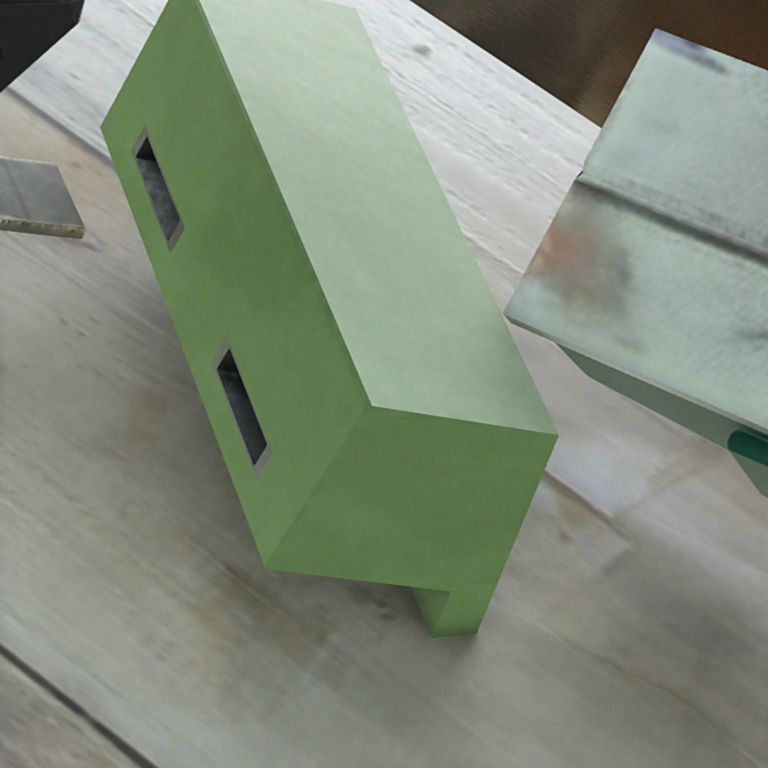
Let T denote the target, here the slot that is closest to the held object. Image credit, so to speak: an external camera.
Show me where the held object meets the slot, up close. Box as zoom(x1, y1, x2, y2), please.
zoom(0, 70, 310, 380)
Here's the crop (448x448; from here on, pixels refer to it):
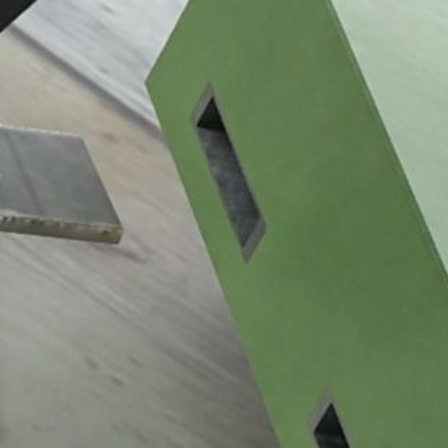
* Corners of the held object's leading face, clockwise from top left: [81, 134], [125, 230], [119, 246], [75, 149]

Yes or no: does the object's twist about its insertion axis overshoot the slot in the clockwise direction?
No
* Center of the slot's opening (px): [227, 171]
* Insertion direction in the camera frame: [0.84, 0.13, 0.53]

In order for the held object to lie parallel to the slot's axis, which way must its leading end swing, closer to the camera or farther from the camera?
Farther

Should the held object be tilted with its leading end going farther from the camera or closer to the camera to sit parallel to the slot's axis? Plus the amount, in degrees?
Farther, 2.8 deg
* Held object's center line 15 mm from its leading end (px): [14, 179]
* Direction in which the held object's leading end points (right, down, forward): [0.87, 0.08, 0.48]
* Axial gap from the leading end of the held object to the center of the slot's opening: 15.9 mm

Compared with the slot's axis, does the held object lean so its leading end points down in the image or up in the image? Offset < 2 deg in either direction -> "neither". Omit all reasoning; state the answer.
Up

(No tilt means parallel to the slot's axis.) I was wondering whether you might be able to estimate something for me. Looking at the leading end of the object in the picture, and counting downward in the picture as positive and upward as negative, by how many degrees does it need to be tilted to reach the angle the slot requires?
+3.4°
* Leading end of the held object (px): [100, 189]

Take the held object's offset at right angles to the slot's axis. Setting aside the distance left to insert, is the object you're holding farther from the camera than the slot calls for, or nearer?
Farther
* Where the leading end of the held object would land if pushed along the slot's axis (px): [186, 205]
